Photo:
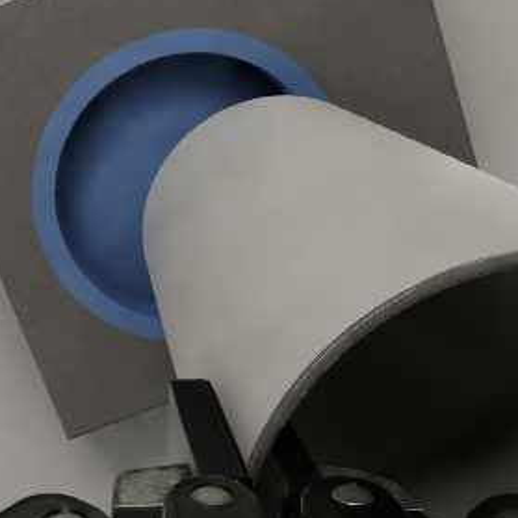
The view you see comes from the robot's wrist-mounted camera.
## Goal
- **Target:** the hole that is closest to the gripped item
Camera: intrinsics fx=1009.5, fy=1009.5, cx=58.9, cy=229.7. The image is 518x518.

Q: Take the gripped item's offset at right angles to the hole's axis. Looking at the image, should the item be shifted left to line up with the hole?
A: Yes

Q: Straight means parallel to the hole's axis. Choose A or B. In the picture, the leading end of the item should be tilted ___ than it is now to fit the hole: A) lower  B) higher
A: A

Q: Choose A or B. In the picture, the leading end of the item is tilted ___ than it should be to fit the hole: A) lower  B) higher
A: B

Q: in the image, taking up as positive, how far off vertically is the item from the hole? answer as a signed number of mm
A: -6.3 mm
